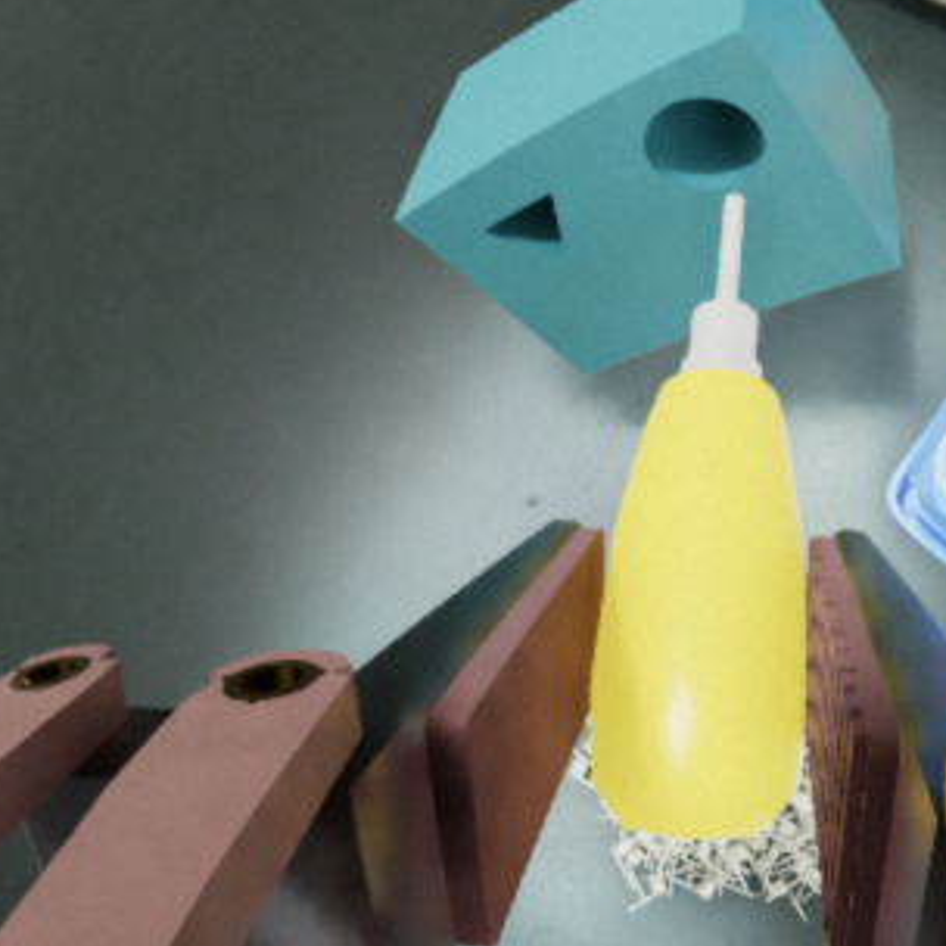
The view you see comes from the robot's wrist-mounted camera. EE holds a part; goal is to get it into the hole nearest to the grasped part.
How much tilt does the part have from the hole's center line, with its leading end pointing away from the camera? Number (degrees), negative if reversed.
-5.5
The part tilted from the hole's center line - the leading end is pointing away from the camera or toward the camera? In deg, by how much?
toward, 5.5 deg
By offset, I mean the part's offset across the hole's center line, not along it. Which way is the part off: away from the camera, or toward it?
toward
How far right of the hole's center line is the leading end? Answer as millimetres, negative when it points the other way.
6
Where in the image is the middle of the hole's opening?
(704, 145)
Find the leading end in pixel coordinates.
(734, 200)
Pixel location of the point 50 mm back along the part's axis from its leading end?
(713, 478)
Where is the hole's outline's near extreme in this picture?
(709, 98)
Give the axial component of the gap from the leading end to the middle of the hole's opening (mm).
18 mm
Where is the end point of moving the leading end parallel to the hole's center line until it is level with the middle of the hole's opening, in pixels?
(741, 136)
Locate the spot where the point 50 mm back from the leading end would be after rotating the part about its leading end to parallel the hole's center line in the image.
(710, 460)
